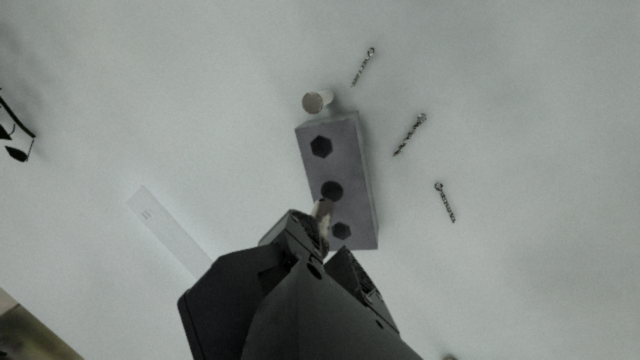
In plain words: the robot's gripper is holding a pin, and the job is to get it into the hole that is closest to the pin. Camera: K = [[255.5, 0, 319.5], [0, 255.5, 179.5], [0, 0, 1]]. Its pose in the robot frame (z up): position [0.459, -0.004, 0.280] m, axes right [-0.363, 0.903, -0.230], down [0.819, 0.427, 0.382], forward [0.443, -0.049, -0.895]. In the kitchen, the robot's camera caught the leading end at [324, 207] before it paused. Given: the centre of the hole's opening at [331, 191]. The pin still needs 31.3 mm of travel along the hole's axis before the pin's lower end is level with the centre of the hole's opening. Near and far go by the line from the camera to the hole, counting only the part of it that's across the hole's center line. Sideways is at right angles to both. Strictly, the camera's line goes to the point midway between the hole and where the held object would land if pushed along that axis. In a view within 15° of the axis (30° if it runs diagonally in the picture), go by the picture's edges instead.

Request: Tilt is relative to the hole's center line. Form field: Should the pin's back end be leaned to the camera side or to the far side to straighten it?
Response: The back end should be leaned 4° to the far side.
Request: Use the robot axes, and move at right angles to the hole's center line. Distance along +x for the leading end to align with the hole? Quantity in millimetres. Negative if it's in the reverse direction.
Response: -2
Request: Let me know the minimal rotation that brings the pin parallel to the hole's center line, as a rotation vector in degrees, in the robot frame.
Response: [2, 4, 0]
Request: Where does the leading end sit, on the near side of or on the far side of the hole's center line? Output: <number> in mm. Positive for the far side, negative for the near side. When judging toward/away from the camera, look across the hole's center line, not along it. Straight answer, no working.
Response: 2
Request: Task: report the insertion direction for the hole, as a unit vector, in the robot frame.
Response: [0.00, 0.00, -1.00]
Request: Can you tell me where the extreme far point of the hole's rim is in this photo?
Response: [327, 200]
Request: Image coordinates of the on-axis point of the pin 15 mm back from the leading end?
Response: [321, 214]
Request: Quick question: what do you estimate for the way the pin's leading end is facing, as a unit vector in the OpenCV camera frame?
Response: [0.18, -0.34, 0.92]
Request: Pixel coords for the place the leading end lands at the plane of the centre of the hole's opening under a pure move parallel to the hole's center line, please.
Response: [331, 192]
